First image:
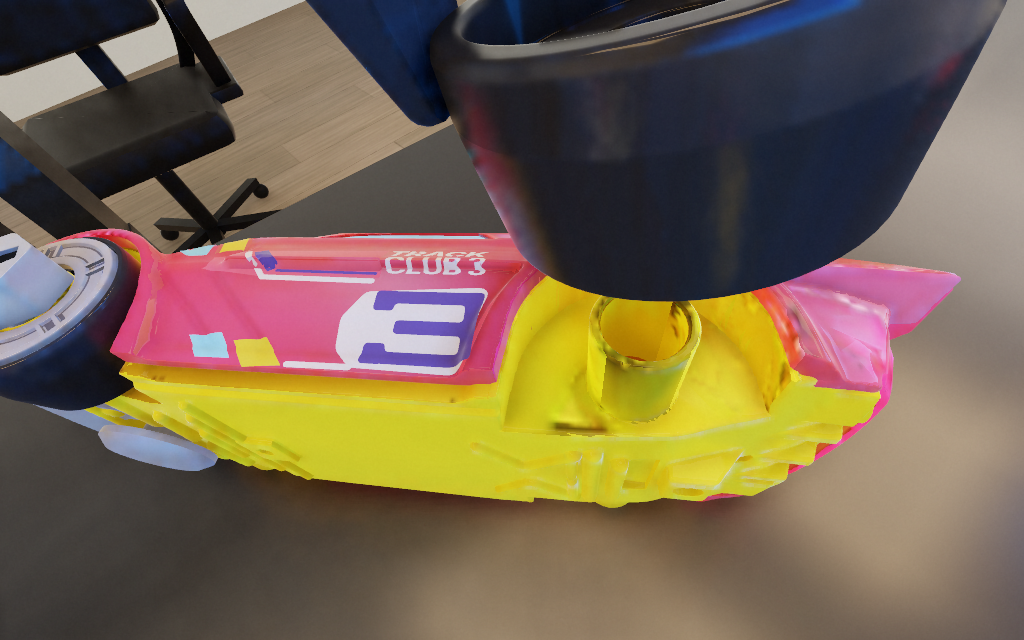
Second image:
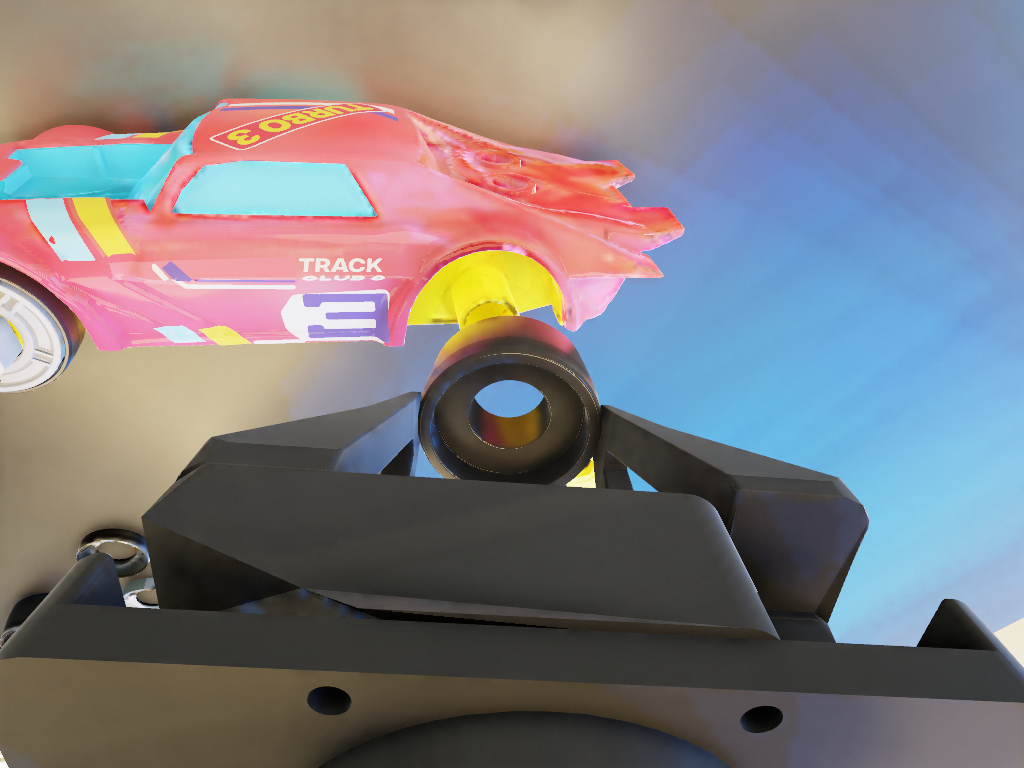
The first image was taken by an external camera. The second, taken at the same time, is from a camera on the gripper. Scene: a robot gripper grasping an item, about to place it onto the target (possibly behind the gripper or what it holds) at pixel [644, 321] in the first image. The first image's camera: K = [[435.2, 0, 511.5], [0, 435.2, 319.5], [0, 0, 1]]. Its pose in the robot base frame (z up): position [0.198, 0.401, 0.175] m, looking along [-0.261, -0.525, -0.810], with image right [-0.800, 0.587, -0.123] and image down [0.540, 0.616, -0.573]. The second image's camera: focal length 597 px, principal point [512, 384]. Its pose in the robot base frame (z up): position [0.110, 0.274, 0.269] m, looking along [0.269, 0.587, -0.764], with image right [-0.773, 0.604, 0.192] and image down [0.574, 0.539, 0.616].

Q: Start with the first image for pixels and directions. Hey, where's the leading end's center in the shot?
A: [676, 176]
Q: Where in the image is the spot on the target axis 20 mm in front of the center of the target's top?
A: [660, 244]
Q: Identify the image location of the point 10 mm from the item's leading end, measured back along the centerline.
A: [673, 95]
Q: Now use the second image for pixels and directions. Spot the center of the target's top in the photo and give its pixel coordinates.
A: [490, 325]
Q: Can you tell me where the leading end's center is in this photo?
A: [509, 385]
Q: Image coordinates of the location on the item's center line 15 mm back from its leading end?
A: [509, 414]
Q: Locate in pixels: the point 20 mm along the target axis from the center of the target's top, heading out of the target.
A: [501, 361]
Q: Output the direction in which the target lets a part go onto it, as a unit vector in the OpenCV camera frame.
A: [-0.19, -0.62, 0.76]
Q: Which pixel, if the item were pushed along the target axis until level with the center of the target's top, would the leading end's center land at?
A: [490, 325]
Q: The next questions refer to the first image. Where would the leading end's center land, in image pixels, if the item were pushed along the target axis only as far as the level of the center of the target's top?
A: [644, 321]
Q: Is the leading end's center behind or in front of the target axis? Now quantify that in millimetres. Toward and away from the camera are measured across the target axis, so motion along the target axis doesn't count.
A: 0.1 mm behind
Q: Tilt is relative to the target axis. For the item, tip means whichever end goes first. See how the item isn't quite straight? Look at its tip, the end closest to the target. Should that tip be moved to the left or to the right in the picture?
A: Left
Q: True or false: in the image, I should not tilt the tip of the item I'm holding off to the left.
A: False
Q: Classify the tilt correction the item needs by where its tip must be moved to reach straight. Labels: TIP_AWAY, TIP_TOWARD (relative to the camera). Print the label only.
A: TIP_AWAY
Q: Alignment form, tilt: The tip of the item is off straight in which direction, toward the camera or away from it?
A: The tip is off straight by 5° toward the camera.
